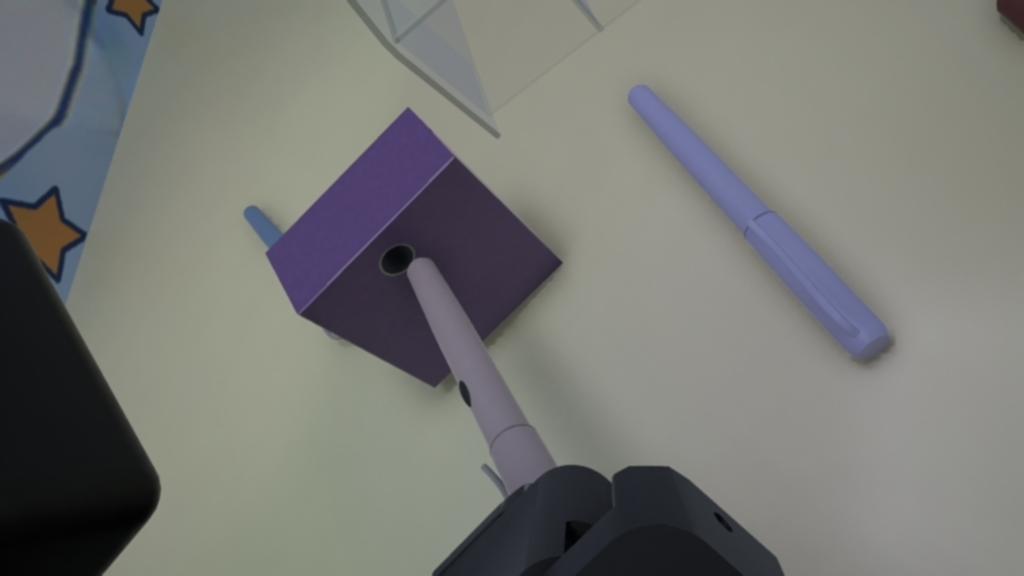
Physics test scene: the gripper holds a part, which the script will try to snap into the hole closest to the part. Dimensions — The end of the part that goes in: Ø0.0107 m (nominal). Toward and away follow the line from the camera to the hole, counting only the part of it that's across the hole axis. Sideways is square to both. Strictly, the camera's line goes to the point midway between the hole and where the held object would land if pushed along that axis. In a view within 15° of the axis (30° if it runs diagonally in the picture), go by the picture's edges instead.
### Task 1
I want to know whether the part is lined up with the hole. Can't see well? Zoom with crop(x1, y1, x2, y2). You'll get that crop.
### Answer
crop(380, 210, 510, 340)
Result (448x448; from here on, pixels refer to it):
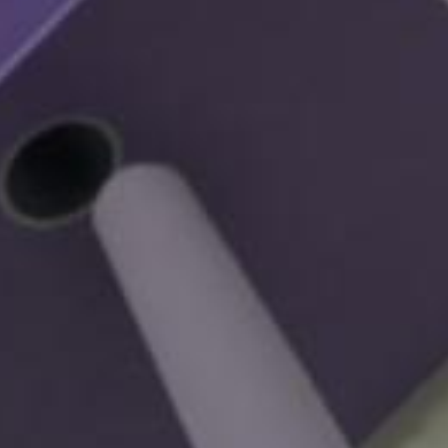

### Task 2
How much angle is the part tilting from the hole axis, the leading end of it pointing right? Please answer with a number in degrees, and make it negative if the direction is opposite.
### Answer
5

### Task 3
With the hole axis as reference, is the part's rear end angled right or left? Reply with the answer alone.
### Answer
left

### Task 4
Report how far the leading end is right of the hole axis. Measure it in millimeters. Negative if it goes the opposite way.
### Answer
4.6

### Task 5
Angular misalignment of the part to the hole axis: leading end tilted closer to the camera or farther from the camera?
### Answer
farther

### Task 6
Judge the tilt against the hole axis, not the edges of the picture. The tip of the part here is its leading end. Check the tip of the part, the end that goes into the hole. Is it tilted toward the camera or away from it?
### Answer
Away from it
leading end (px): (136, 197)
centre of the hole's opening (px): (60, 171)
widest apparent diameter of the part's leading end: 96 px
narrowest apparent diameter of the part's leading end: 77 px
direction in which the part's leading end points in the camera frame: [-0.37, -0.55, 0.75]
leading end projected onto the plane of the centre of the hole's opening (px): (104, 153)
